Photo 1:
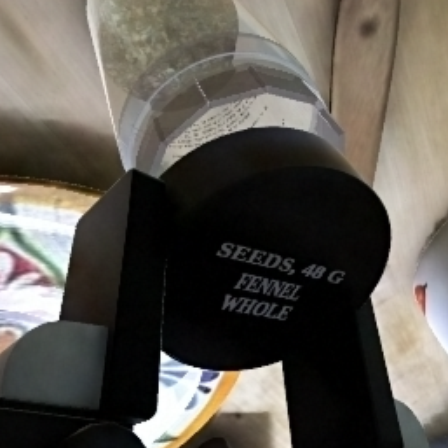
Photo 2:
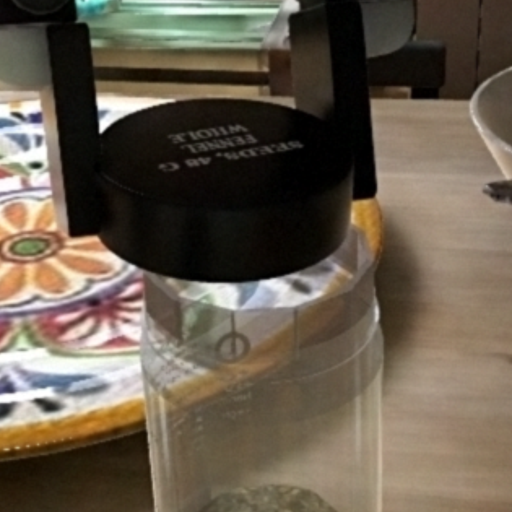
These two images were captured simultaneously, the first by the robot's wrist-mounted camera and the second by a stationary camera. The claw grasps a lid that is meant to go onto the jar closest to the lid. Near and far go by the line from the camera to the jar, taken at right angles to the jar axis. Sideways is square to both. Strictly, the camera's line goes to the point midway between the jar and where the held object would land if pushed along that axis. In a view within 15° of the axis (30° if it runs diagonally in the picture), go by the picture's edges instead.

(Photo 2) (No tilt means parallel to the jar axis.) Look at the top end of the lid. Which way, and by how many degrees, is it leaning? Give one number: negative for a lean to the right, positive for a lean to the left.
-3°
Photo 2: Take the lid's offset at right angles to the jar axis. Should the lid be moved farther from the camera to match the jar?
No
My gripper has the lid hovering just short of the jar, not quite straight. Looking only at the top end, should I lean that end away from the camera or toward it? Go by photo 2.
Away from the camera.
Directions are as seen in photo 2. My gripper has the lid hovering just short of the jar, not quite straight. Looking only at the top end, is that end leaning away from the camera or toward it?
Toward the camera.
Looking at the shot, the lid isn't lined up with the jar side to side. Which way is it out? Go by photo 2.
Left
